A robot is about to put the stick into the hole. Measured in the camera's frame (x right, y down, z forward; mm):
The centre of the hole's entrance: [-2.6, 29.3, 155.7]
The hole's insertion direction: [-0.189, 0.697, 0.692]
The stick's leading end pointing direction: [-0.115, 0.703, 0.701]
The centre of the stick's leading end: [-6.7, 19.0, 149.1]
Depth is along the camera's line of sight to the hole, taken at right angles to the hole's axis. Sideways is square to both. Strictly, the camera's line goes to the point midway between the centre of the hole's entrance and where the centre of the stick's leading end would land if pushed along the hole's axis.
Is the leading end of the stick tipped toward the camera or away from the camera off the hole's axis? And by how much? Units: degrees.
1° away
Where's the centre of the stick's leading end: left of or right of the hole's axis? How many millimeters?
6.6 mm left
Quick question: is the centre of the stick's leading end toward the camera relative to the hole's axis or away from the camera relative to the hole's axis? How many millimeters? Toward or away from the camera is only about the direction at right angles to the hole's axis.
1.3 mm away
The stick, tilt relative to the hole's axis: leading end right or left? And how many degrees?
4° right
